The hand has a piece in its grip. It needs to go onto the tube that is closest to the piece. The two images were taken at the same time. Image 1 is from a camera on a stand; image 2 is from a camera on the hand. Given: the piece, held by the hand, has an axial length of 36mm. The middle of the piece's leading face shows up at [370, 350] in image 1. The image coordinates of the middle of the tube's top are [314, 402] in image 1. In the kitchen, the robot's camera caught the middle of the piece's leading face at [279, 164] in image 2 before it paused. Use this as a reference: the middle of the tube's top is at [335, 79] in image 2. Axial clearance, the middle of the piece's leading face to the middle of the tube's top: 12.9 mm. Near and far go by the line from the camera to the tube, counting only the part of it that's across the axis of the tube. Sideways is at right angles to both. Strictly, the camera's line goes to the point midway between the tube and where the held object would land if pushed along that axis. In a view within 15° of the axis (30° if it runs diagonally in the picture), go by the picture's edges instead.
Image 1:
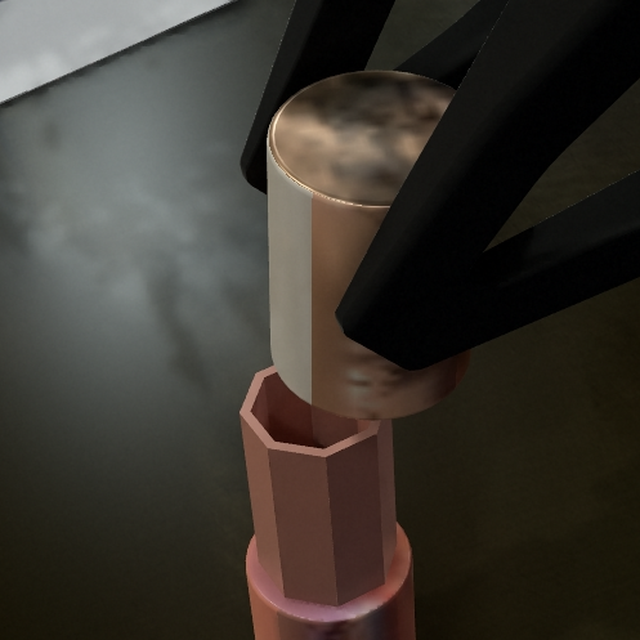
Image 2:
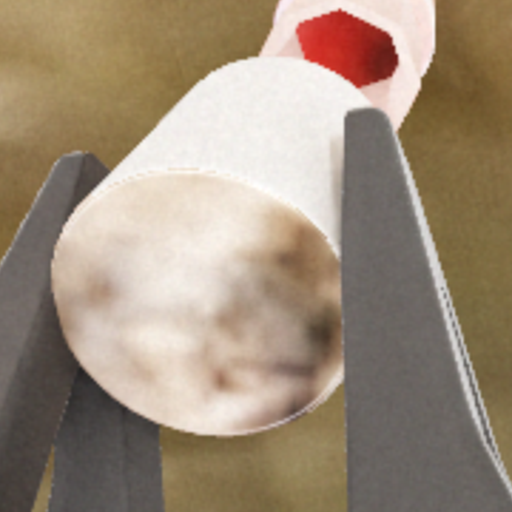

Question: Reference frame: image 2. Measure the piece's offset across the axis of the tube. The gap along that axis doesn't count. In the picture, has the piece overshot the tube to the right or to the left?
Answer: It has overshot to the left.

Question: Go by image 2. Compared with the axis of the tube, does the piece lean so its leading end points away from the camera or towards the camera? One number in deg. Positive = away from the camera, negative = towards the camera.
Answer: -4

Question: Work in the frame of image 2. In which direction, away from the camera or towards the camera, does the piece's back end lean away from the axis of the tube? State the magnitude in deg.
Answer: away, 4°

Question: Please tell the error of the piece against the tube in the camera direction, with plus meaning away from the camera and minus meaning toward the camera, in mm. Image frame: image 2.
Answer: +8.7 mm
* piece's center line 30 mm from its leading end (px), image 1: [376, 171]
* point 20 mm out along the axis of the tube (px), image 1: [304, 293]
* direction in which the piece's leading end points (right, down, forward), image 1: [0.06, 0.70, 0.71]
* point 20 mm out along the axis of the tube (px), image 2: [319, 120]
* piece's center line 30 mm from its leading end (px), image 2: [215, 282]
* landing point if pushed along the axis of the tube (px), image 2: [293, 134]
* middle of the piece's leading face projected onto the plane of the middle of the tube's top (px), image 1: [374, 419]
